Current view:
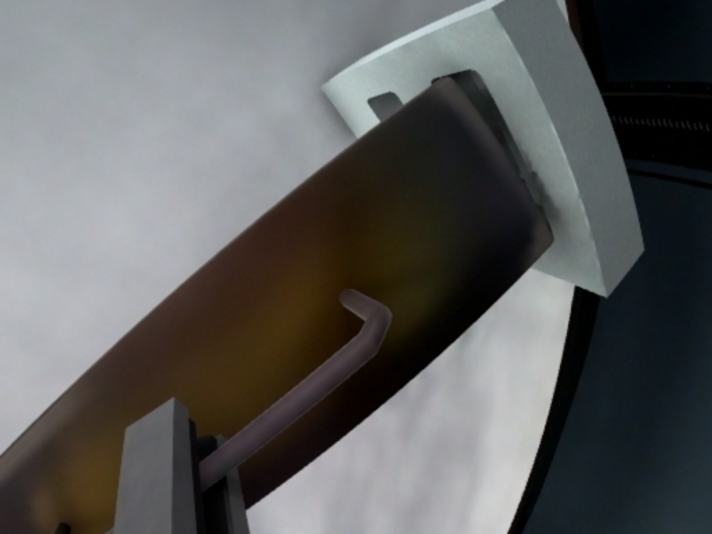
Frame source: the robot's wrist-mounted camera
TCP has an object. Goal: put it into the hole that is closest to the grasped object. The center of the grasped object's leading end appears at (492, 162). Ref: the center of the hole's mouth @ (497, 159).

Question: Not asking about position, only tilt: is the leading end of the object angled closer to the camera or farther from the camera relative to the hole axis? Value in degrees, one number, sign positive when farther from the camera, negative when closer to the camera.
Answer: 1
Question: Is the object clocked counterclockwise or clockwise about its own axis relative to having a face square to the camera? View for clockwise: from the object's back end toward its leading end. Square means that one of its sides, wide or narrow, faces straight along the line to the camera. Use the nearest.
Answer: clockwise
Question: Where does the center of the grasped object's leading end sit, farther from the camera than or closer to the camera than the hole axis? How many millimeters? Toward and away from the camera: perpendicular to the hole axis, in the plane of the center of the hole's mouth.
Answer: closer, 7.4 mm
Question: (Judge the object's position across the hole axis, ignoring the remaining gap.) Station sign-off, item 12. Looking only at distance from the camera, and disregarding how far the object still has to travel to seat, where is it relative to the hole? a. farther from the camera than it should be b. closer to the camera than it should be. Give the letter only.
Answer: b
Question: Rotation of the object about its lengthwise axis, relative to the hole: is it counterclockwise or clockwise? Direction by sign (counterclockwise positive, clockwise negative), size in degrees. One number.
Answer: 12
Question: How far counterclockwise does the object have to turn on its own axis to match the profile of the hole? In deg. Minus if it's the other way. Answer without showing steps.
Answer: -12
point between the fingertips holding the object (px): (180, 439)
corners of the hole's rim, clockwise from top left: (427, 80), (475, 67), (556, 244), (508, 231)
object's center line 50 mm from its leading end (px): (380, 259)
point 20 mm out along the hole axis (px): (460, 192)
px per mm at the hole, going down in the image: 3.1
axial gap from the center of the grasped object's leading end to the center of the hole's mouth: 7.6 mm
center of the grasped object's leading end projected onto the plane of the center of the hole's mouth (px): (506, 150)
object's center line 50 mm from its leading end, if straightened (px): (379, 259)
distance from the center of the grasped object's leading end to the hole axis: 7.4 mm
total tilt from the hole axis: 1 degree
